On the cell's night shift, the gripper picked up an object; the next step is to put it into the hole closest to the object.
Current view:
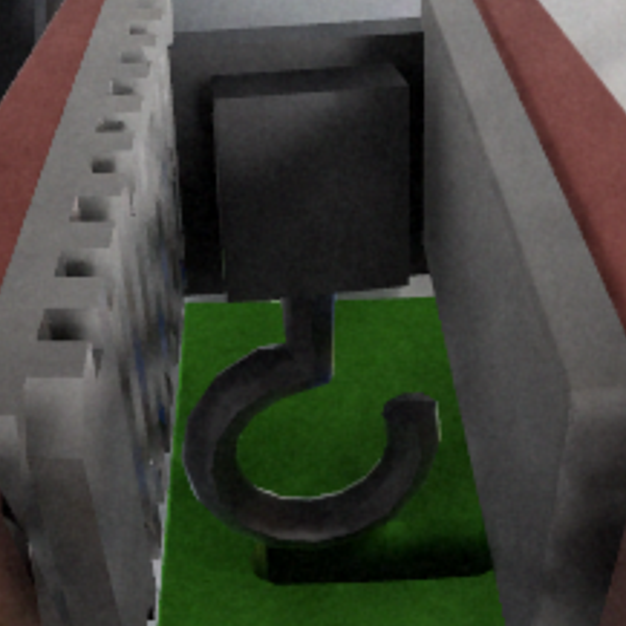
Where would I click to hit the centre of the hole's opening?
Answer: [376, 551]

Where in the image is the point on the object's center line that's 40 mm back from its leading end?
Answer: [300, 82]

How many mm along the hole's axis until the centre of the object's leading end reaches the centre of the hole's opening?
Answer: 1.7 mm

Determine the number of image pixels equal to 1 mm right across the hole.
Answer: 12.0

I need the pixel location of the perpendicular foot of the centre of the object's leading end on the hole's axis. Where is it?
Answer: [376, 541]

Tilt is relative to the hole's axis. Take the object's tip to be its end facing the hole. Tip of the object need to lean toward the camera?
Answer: No

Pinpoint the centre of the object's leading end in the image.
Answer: [315, 543]

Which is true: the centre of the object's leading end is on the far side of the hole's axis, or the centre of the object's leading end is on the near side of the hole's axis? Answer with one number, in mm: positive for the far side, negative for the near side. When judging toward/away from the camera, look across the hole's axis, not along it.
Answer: -0.3

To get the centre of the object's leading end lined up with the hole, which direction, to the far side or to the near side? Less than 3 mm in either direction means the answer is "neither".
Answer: neither

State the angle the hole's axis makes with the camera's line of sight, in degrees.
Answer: 31 deg

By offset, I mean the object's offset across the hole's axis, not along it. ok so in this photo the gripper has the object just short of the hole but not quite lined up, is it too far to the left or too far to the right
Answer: too far to the left

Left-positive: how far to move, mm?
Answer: -5.0 mm

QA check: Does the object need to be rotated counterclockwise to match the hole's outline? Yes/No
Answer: No

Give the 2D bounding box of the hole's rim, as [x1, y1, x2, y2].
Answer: [252, 516, 502, 584]

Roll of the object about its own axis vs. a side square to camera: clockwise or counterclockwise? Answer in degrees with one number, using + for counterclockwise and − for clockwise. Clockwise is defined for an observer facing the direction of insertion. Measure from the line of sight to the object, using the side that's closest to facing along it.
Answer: 7

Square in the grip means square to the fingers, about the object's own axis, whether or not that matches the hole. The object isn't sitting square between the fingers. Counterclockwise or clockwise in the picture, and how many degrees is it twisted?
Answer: Counterclockwise, 6°

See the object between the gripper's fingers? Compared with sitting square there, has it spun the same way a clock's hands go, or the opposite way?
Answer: It has spun the opposite way to a clock's hands, by 6°.

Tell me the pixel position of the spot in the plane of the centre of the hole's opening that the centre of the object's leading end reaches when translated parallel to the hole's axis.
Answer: [316, 553]
